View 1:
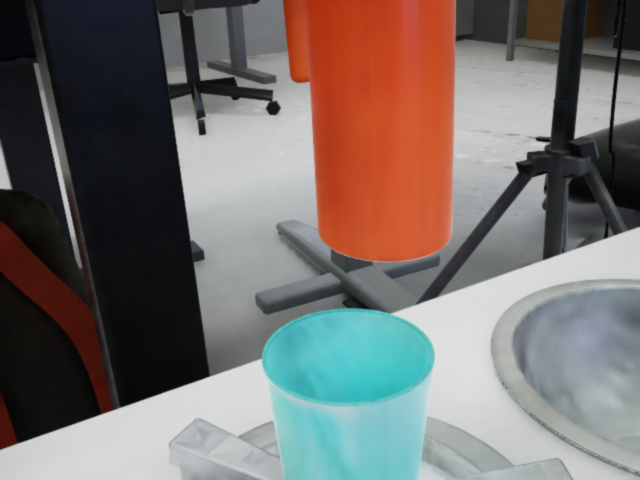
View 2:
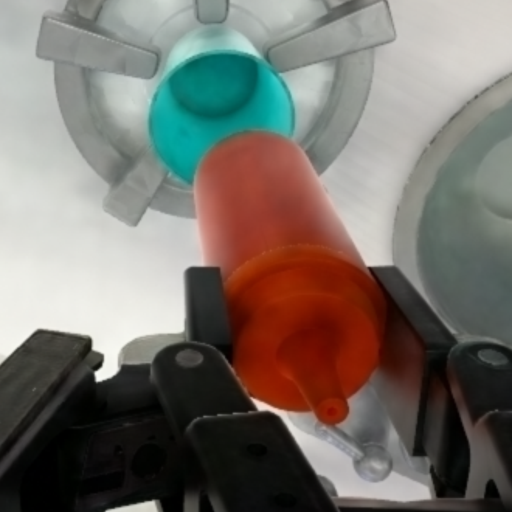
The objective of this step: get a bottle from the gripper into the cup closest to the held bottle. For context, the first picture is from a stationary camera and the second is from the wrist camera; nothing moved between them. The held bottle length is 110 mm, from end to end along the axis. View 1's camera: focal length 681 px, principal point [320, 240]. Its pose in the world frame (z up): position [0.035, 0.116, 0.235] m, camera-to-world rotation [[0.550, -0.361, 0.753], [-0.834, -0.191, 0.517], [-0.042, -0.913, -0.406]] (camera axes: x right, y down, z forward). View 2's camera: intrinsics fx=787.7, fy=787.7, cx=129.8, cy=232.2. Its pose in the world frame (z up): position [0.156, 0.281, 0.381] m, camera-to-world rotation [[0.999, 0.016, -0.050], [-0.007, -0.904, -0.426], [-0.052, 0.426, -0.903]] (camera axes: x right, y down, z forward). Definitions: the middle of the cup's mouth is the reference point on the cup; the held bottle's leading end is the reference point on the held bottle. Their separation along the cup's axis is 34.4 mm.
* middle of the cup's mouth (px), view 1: [347, 350]
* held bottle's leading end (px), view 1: [384, 234]
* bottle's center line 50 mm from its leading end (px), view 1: [388, 38]
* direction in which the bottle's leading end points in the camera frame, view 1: [0.02, 0.90, 0.43]
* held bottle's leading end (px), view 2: [252, 183]
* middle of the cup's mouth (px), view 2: [221, 123]
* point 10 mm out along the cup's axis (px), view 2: [222, 132]
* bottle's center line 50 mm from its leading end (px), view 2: [269, 267]
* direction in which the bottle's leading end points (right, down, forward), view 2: [0.06, -0.45, 0.89]
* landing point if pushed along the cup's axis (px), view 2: [243, 145]
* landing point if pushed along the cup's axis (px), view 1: [385, 345]
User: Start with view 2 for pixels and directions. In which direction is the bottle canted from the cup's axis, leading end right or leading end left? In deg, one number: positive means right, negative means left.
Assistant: +1
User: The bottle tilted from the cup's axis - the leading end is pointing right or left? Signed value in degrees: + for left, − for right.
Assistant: -1
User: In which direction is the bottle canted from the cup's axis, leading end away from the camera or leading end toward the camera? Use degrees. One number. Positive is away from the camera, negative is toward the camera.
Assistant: -2
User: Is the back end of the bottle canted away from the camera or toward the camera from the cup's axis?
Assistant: away
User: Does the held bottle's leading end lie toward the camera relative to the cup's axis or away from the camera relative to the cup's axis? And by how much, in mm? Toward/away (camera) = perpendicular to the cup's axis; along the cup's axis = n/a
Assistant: away, 9.3 mm
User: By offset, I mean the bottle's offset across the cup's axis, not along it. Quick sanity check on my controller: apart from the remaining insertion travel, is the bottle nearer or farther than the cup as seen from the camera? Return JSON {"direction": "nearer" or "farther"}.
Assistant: {"direction": "farther"}
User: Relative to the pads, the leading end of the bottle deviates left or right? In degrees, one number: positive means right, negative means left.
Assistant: +2
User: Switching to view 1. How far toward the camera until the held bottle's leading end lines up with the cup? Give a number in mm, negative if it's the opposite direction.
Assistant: +2.8
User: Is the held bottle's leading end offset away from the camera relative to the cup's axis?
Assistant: yes
